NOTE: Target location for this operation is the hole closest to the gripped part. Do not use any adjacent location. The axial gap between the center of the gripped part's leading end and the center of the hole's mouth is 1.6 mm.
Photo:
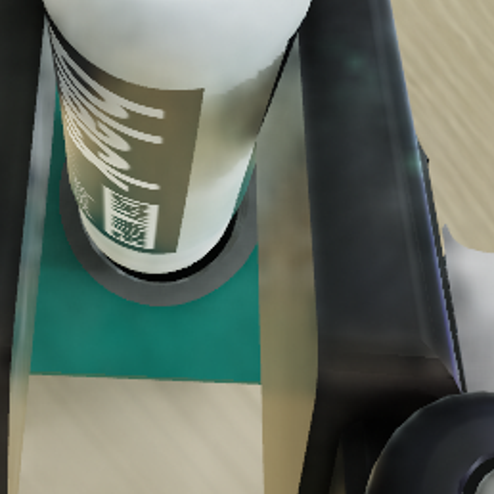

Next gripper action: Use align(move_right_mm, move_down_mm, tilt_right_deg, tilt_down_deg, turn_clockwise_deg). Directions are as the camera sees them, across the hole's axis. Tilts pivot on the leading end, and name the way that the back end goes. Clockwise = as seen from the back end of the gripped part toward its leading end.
align(0.9, 0.2, -1, 7, 0)
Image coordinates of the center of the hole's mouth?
[163, 191]
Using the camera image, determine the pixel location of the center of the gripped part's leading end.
[156, 189]
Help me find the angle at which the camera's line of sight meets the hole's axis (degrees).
3
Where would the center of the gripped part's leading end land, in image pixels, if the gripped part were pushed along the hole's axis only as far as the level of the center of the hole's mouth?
[156, 190]
